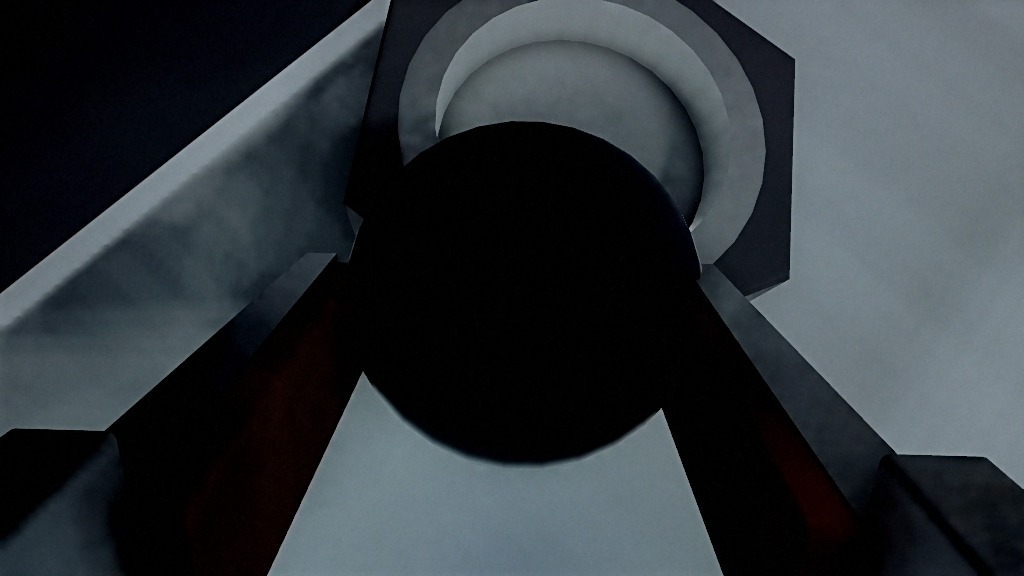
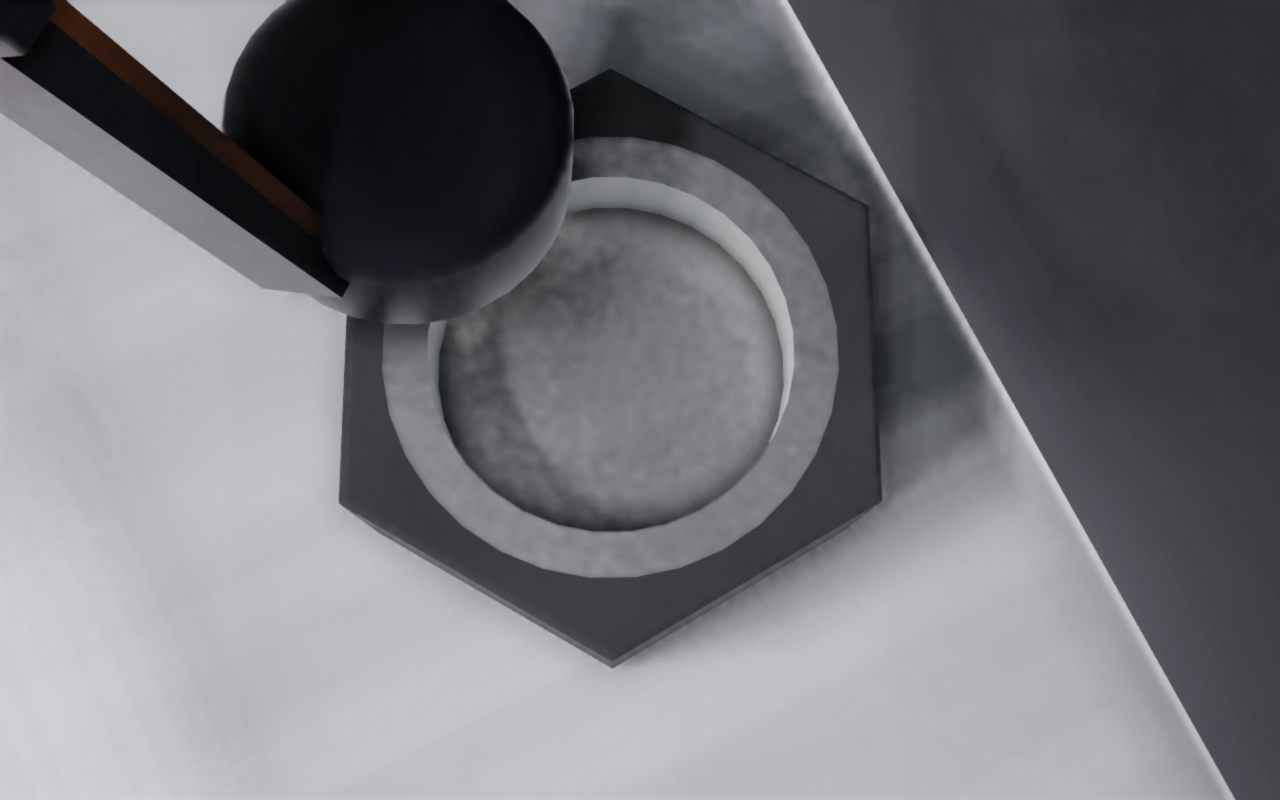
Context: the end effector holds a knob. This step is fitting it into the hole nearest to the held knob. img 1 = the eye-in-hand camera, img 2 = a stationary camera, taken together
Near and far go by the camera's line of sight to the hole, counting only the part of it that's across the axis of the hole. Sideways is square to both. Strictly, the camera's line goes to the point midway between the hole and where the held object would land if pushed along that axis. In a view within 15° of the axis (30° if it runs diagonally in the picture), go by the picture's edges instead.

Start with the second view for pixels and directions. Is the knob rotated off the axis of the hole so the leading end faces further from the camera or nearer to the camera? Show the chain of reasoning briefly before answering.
Leading end at (409, 177)
20 mm back along its center line: (395, 102)
If it were straight, that would be at (385, 114)
The difference has a component of 10.0 px further from the camera
At about 7.58 px/mm, that's 10.0 / 7.58 = 1.3 mm
Its rear end leans asin(1.3 / 20) = 4° that way, so its leading end points nearer to the camera
=> nearer
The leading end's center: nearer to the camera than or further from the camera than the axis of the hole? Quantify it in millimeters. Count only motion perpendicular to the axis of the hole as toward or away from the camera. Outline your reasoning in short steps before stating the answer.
The second view: leading end at (409, 177), hole at (611, 349)
The first view: leading end at (522, 315), hole at (586, 123)
Let g be the gap along the axis, d the offset away from the second view's camera, and s the offset to the right in the second view
s ≈ -21.1 mm
In the second view it looks 23.8 mm out along the axis: 0.26 g + 0.94 d + 0.21 s = 23.8
In the first view it looks -28.1 mm out along the axis: 0.53 g - 0.71 d + 0.46 s = -28.1
Solving: g = 4.0 mm, d = 28.9 mm
=> 28.9 mm further
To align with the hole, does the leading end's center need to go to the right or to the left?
right
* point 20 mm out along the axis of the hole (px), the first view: (616, 50)
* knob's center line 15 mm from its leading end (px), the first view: (524, 284)
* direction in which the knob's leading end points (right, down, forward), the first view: [0.00, 0.29, 0.96]
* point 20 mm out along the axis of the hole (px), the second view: (610, 306)
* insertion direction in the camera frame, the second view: [-0.02, 0.22, 0.98]
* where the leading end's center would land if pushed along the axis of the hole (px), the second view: (414, 189)
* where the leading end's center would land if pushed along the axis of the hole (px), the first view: (519, 321)
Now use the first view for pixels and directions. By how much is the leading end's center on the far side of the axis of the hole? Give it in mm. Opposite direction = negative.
-35.7
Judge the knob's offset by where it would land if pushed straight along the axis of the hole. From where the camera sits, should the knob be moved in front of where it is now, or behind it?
behind
